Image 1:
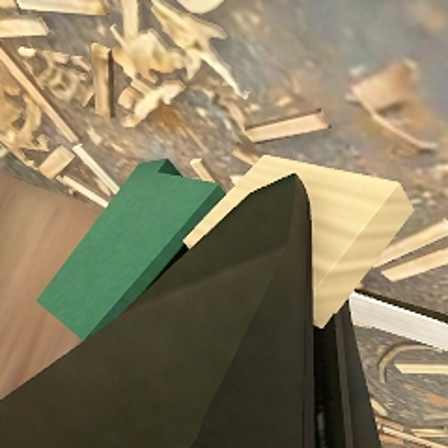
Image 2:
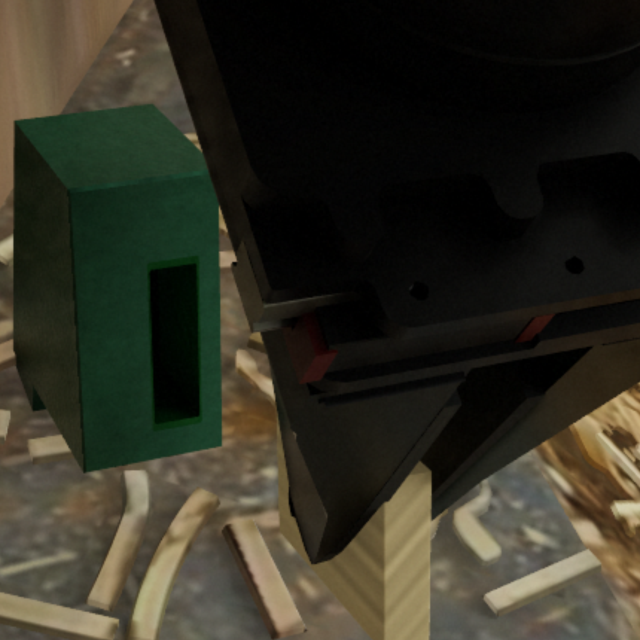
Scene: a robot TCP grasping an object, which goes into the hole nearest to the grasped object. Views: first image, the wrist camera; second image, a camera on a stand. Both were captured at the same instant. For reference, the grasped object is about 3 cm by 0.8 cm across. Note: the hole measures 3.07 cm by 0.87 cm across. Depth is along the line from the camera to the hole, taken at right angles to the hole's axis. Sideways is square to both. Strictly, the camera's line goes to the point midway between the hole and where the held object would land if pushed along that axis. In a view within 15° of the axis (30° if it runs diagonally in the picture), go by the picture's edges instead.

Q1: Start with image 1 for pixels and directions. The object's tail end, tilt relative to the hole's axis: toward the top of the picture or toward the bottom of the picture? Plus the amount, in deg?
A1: 4 deg down

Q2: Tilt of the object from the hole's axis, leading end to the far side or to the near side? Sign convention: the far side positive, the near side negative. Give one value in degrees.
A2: 2

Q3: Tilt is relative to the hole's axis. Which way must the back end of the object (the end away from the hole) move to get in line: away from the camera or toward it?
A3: Away from the camera

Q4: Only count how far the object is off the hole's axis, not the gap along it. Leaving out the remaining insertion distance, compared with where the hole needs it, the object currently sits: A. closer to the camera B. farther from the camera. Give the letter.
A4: A

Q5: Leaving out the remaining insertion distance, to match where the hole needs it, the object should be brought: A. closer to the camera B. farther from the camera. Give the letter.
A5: B
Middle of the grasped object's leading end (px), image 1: (233, 206)
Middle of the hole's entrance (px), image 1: (185, 262)
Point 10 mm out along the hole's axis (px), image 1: (205, 270)
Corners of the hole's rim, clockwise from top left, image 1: (211, 212), (227, 231), (158, 315), (139, 296)
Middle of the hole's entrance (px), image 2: (175, 345)
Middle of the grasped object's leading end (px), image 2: (298, 450)
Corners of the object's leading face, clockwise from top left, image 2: (274, 375), (318, 367), (320, 523), (278, 531)
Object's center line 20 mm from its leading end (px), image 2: (344, 498)
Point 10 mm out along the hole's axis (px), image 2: (193, 369)
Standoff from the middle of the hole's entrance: 22.9 mm
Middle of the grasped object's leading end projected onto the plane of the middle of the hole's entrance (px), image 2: (251, 392)
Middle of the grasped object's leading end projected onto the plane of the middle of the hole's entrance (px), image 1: (184, 195)

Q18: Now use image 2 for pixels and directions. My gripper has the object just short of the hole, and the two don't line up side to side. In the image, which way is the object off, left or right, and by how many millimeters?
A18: Right, 5.5 mm
